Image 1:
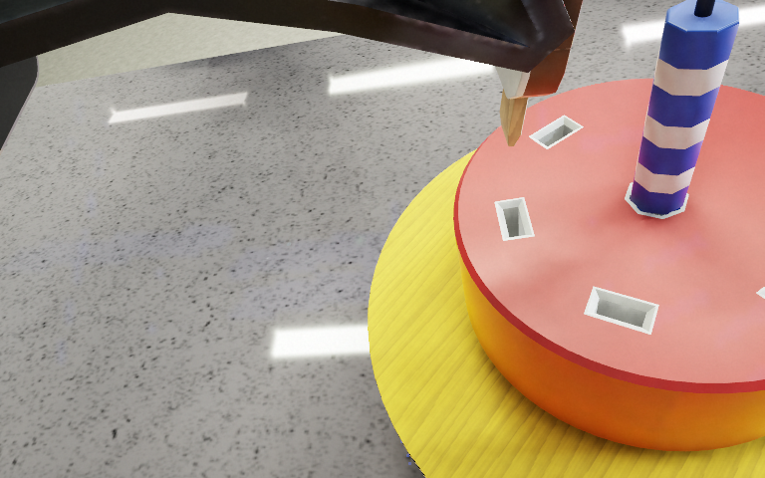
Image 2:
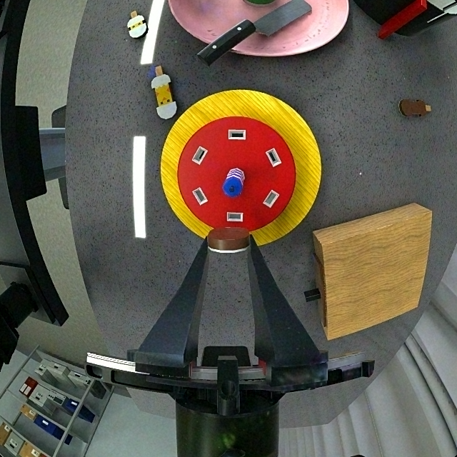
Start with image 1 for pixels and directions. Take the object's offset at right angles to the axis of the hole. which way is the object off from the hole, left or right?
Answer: left
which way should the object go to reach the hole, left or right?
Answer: right
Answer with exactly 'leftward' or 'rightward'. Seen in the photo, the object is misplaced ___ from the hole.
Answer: leftward
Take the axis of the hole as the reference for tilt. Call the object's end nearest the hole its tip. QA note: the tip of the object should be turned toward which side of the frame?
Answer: Right
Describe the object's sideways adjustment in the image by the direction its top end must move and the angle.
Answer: Left, 9°
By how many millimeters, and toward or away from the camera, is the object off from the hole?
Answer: 2 mm away from the camera.
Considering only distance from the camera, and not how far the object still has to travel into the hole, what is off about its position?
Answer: It is too far from the camera
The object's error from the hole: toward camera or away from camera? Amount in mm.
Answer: Away from camera, 2 mm.
